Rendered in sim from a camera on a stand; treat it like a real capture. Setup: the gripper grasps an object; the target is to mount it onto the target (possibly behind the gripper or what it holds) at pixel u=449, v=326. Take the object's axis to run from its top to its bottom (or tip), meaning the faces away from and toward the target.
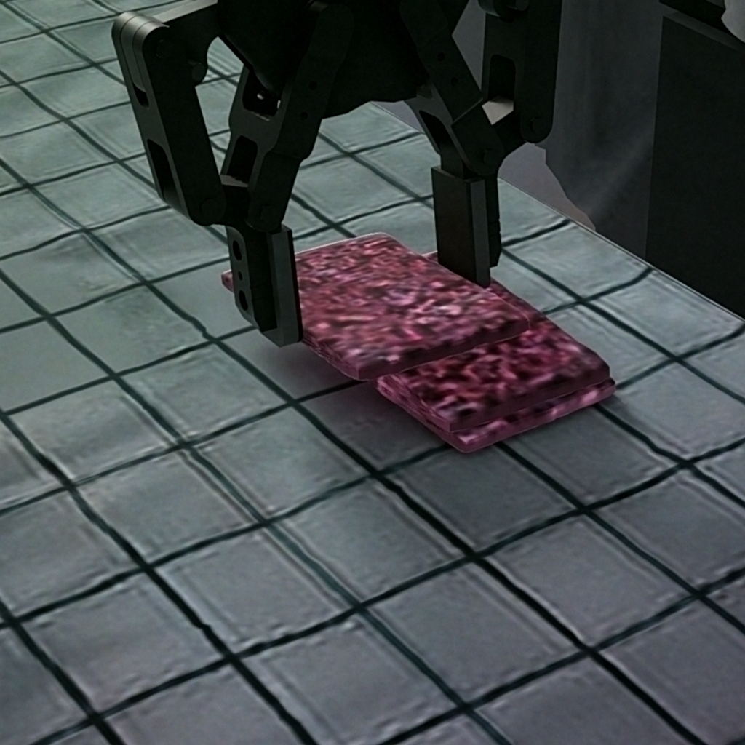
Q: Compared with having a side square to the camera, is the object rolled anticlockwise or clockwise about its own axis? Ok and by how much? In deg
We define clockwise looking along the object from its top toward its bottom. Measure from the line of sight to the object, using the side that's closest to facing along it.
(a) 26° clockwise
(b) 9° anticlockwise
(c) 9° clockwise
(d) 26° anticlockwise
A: d
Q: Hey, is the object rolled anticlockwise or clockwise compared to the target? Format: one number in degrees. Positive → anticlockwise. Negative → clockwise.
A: -2
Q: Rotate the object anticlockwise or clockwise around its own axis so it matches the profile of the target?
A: Anticlockwise
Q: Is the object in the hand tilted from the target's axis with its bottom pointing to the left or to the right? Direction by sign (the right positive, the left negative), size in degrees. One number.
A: +4
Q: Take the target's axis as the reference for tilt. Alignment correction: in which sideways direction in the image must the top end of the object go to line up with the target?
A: Right
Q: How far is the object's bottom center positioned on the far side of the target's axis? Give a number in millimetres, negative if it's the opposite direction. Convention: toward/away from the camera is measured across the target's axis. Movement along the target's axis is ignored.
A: -1.7
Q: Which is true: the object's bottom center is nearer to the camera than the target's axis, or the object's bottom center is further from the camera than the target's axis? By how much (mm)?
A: 1.7 mm nearer
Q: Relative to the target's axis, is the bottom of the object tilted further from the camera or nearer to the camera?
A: Nearer
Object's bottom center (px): [370, 308]
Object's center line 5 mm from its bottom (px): [368, 293]
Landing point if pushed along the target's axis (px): [370, 329]
